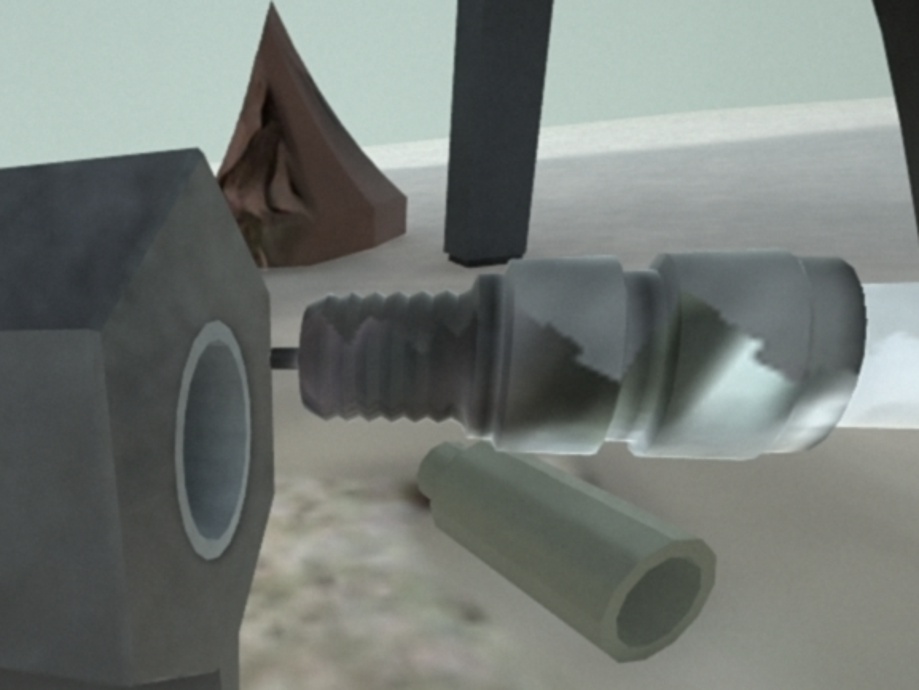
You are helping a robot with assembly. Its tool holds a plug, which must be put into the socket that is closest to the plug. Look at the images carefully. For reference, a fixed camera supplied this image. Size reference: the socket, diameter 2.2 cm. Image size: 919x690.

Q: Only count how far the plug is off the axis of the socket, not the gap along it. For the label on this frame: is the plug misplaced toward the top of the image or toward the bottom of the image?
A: Top
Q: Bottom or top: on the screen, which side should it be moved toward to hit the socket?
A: bottom
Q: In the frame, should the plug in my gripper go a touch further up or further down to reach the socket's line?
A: down
